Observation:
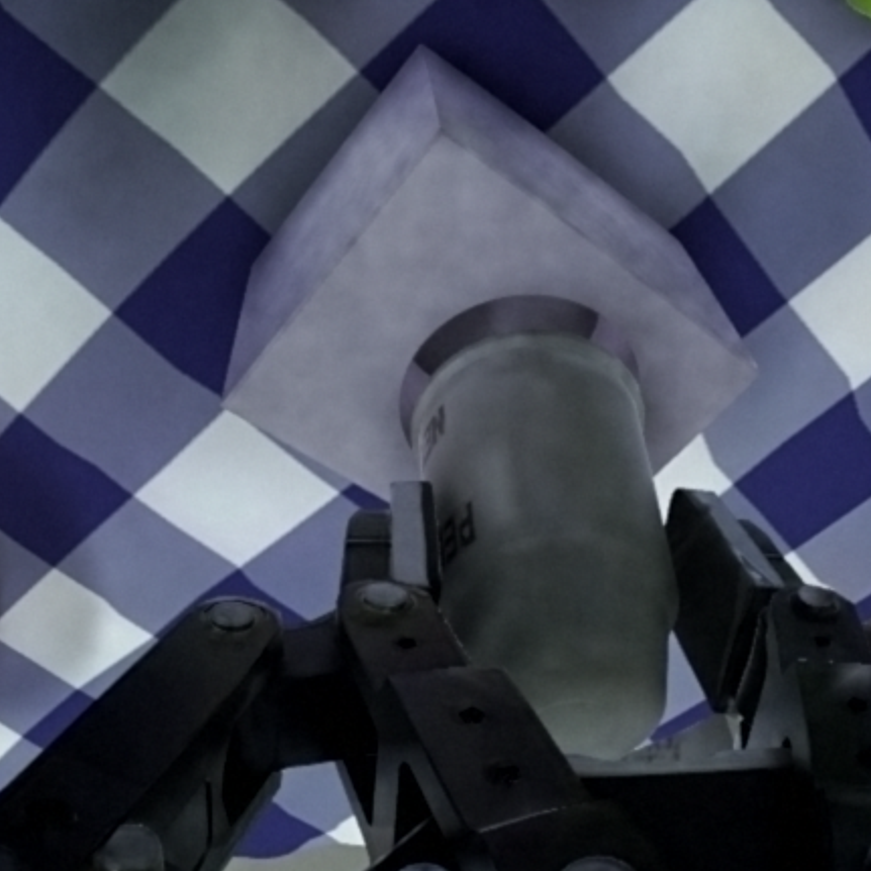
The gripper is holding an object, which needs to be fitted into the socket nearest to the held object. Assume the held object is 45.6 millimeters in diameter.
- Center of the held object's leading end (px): x=527, y=426
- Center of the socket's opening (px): x=521, y=403
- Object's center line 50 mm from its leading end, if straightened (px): x=568, y=611
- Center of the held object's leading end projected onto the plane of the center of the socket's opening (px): x=526, y=421
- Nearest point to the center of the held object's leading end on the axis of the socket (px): x=522, y=408
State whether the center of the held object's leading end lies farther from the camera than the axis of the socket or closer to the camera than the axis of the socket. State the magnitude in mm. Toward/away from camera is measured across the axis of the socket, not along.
Farther, 4.4 mm
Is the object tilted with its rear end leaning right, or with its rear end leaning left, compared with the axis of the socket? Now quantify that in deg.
Left, 3 degrees
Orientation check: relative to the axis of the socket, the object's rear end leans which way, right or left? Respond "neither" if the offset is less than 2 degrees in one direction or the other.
Left
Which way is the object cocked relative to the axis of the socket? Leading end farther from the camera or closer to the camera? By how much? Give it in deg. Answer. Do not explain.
Closer, 2 degrees
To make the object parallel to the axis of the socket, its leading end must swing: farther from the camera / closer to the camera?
Farther
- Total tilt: 4 degrees
